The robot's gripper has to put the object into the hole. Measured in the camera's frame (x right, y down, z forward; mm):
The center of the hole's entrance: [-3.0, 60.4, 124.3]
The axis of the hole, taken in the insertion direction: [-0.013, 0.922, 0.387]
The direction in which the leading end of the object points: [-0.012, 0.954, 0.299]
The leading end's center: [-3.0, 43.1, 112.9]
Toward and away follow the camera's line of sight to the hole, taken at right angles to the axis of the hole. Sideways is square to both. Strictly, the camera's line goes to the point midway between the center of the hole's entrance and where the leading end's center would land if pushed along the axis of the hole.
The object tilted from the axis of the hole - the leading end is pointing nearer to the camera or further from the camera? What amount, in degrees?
nearer, 5°
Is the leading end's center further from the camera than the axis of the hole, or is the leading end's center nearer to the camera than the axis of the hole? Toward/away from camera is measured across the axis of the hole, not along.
nearer
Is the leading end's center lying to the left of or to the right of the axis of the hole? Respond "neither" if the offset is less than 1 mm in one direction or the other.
neither
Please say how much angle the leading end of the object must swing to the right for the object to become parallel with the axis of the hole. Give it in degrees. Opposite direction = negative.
0
